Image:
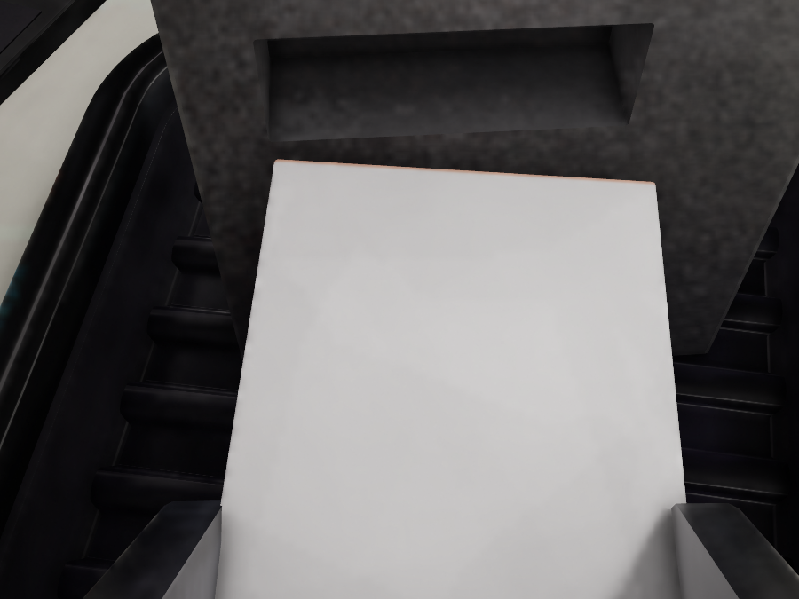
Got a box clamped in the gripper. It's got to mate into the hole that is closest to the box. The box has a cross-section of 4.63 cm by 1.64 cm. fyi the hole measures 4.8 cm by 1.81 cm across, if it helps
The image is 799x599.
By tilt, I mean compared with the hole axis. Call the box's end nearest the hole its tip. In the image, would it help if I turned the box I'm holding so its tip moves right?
No

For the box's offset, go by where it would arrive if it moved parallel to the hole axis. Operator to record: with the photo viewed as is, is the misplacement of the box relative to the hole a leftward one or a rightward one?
Leftward

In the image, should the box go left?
No

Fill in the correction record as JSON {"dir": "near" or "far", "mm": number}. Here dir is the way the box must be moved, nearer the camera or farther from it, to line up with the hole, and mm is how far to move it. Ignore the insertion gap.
{"dir": "near", "mm": 10.1}
